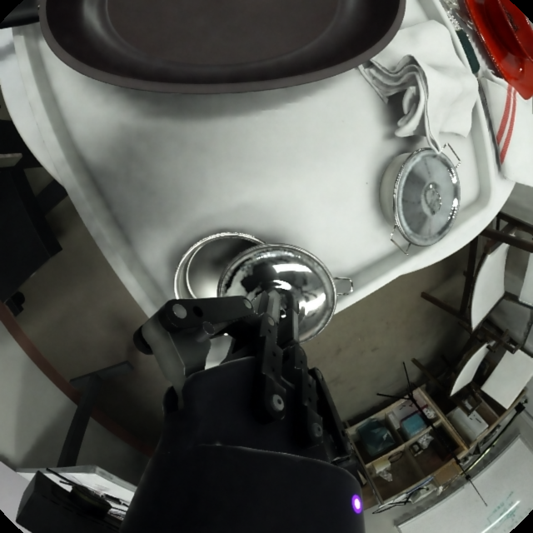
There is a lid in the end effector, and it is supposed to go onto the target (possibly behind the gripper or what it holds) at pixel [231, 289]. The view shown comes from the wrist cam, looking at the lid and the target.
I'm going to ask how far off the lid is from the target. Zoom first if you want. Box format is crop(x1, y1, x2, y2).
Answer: crop(80, 150, 380, 450)
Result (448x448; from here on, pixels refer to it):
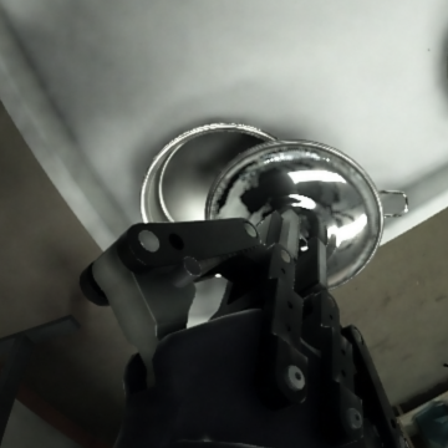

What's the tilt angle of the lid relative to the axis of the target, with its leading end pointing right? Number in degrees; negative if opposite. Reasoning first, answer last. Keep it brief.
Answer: Leading end at [293, 225]
10 mm back along its center line: [292, 235]
If it were straight, that would be at [297, 235]
The difference has a component of 5.2 px left
At about 1.99 px/mm, that's 5.2 / 1.99 = 2.6 mm
Its rear end leans asin(2.6 / 10) = 15° that way, so its leading end points right
=> 15

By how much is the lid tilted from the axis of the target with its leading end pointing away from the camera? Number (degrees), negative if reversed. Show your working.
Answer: Leading end at [293, 225]
10 mm back along its center line: [292, 235]
If it were straight, that would be at [297, 235]
The difference has a component of 1.1 px closer to the camera
At about 1.65 px/mm, that's 1.1 / 1.65 = 0.7 mm
Its rear end leans asin(0.7 / 10) = 4° that way, so its leading end points farther from the camera
=> 4

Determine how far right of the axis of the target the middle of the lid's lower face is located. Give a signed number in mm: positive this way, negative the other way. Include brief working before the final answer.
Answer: Leading end at [293, 225], target at [225, 208]
Gap along the axis ≈ 23.2 mm
Pushed straight on, it lands at [284, 205]
Its miss has a component of 57.3 px right
Scale that way ≈ 1.75 px/mm
Offset = 57.3 / 1.75 = 32.7 mm
=> 32.7

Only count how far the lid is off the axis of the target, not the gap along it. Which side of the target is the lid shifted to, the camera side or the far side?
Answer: The far side, 8.8 mm.

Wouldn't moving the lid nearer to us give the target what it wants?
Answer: Yes
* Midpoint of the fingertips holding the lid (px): [293, 237]
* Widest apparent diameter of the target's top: 171 px
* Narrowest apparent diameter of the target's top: 153 px
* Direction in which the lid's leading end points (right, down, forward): [0.08, -0.37, 0.92]
